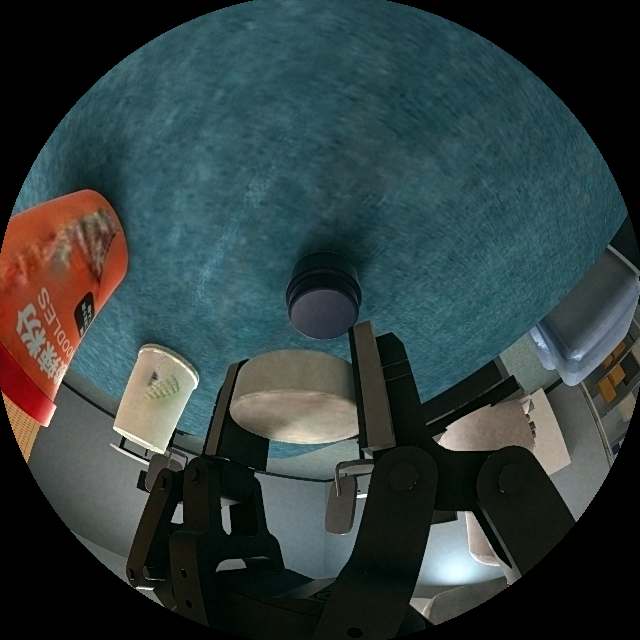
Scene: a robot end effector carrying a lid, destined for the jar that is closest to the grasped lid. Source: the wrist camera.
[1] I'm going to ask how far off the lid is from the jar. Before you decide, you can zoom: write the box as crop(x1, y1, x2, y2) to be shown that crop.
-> crop(180, 180, 510, 510)
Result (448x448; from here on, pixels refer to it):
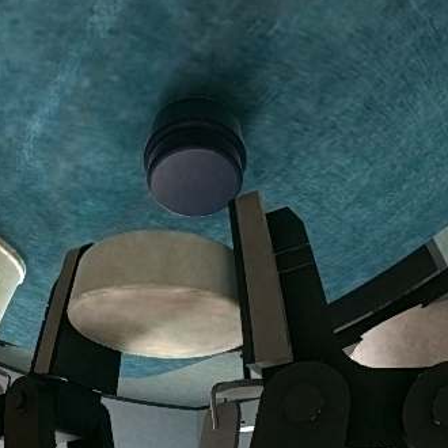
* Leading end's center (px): (164, 283)
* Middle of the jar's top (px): (194, 186)
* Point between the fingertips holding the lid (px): (169, 260)
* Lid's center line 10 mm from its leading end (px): (162, 323)
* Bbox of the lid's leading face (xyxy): [78, 227, 251, 317]
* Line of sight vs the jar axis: 41.3 degrees
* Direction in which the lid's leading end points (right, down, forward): [0.01, -0.68, 0.74]
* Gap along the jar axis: 45 mm
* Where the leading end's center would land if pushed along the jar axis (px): (174, 164)
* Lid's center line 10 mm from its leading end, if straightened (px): (161, 323)
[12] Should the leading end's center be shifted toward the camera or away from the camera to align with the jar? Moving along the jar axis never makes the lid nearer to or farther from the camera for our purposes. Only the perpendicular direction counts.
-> Away
